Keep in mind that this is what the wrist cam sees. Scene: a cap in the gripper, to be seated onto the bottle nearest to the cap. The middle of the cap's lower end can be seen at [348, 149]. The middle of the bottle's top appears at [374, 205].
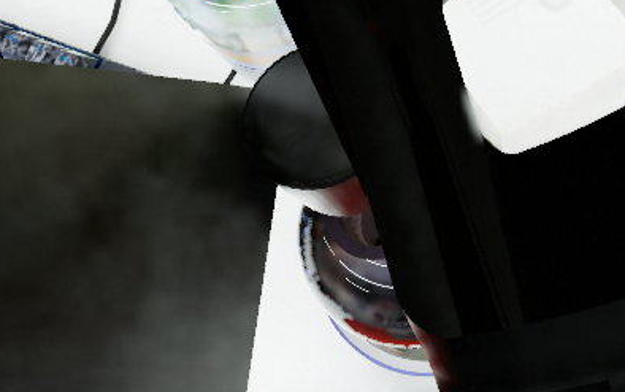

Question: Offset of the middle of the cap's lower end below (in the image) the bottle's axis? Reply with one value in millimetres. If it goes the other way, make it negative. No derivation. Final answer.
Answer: -9
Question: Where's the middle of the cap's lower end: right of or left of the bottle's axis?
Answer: left
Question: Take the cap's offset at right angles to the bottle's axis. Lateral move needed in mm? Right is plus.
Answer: 3 mm
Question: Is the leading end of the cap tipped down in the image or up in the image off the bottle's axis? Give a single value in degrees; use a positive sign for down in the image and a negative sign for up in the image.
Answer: 2
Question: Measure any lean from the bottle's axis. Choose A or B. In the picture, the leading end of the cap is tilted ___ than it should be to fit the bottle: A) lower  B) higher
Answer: A
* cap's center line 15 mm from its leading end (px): [324, 121]
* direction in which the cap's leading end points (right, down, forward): [0.24, 0.35, 0.90]
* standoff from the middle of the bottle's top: 10 mm
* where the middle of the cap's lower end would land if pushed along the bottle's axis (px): [359, 163]
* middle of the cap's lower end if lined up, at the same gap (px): [364, 194]
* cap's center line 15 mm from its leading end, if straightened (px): [326, 124]
